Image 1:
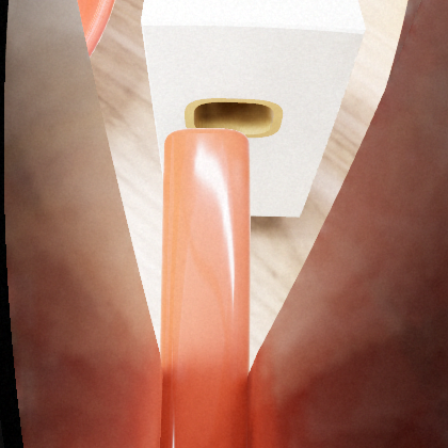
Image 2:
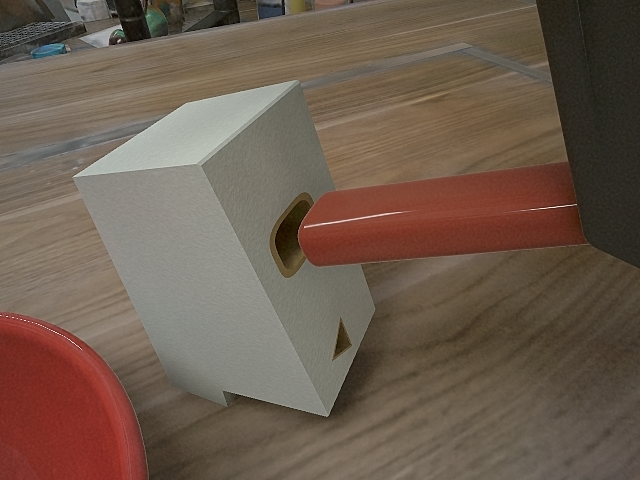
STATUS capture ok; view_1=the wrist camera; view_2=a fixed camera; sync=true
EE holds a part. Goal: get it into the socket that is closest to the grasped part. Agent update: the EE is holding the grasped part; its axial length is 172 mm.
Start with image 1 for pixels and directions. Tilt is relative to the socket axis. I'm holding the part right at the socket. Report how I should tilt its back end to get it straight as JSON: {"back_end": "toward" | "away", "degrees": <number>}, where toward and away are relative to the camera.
{"back_end": "away", "degrees": 5}
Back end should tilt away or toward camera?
away
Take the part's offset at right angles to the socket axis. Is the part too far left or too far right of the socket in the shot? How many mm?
Left, 6.7 mm
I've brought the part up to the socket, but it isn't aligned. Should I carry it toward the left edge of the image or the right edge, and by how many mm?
The right edge, 6.7 mm
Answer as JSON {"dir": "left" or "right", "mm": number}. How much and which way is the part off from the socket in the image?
{"dir": "left", "mm": 6.7}
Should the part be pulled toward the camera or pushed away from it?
pushed
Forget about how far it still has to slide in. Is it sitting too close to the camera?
Yes
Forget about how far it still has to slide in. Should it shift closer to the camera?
No
